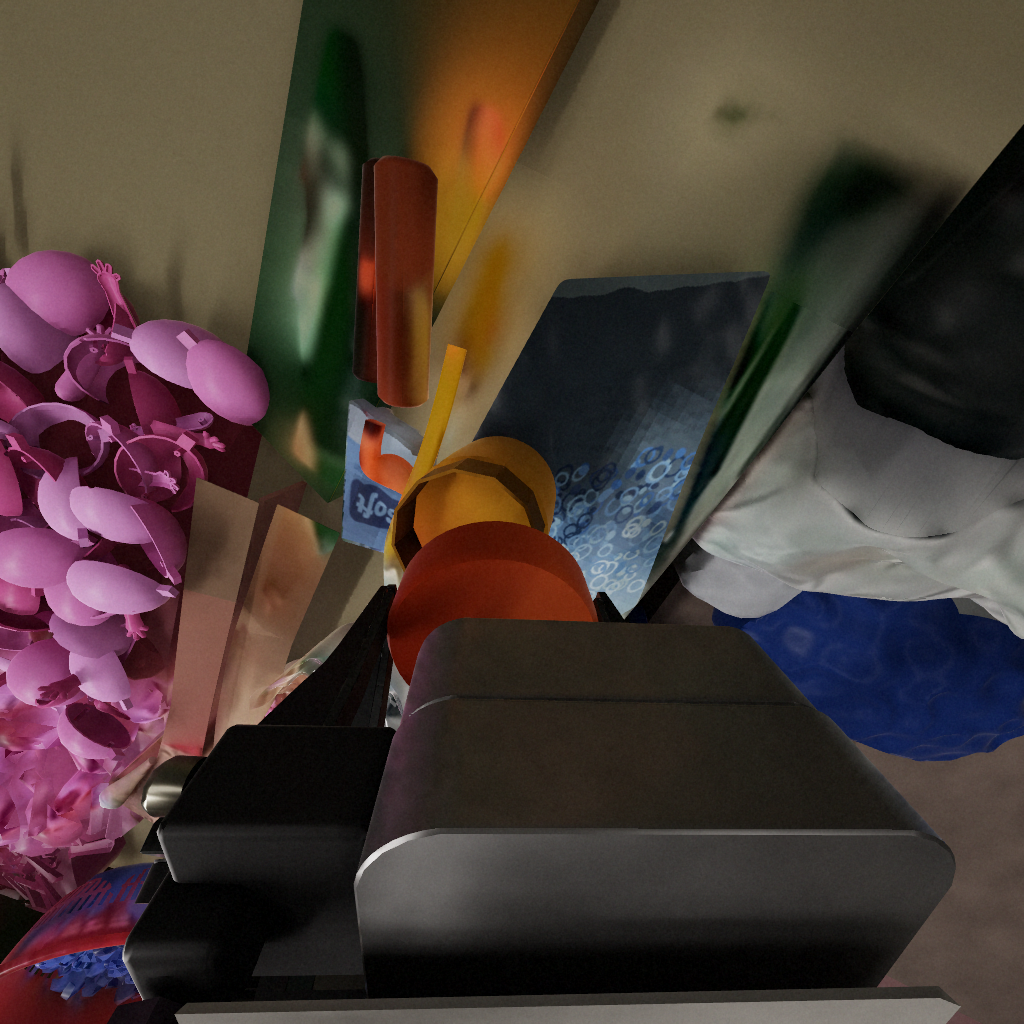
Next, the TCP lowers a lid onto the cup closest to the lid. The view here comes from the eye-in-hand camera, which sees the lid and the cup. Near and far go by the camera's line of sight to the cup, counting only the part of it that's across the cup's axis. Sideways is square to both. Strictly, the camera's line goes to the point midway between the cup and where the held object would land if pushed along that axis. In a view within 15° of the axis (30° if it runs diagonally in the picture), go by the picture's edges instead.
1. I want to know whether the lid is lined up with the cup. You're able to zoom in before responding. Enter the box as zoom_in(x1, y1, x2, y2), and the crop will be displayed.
zoom_in(280, 370, 690, 780)
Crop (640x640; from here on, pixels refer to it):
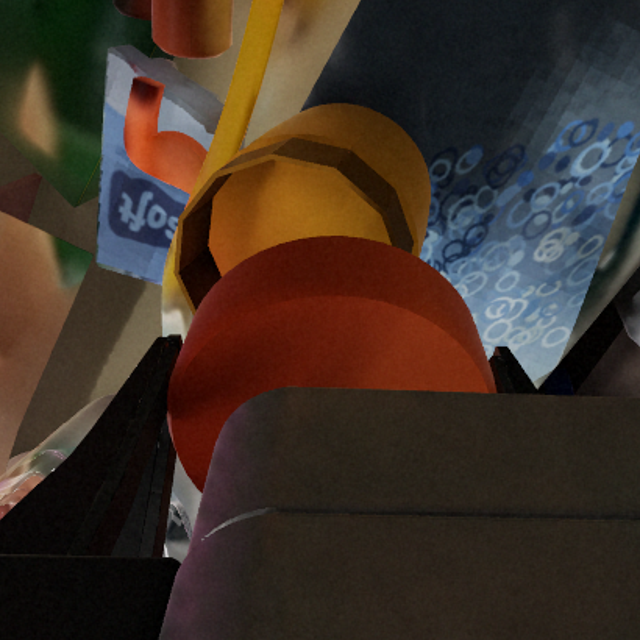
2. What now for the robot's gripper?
Swing the lid's rear end 12 degrees left, pivoting on its leading end. Move the lid 21.5 mm left and 6.5 mm toward the camera. Then slide it straight on.
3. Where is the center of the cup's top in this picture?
(286, 271)
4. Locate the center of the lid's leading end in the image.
(334, 364)
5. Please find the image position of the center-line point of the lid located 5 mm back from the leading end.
(334, 377)
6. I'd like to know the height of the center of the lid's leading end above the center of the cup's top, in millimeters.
18.6 mm
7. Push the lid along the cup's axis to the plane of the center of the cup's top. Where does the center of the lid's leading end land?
(348, 328)
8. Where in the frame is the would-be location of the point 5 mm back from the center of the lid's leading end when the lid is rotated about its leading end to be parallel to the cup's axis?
(329, 376)
